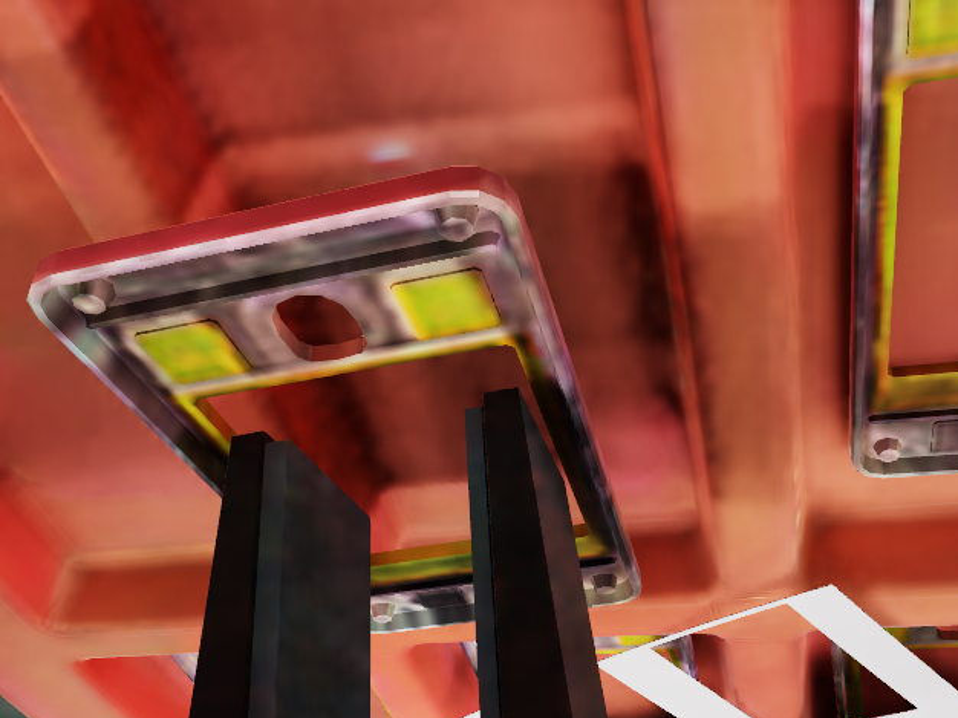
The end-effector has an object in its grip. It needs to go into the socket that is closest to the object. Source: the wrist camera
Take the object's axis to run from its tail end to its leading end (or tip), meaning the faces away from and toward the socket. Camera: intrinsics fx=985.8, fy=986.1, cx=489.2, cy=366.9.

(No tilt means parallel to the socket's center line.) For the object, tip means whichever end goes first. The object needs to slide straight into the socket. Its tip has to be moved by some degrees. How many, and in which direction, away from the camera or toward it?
8 degrees, away from the camera.

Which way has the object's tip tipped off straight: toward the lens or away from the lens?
Toward the lens, by 8°.

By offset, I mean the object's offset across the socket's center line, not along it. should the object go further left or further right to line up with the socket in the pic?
further right

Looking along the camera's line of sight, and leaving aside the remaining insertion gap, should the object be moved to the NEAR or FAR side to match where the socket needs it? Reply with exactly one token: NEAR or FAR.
NEAR

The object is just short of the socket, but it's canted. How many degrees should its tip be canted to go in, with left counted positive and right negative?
-9°

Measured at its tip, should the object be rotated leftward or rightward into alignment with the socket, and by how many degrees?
Rightward, 9°
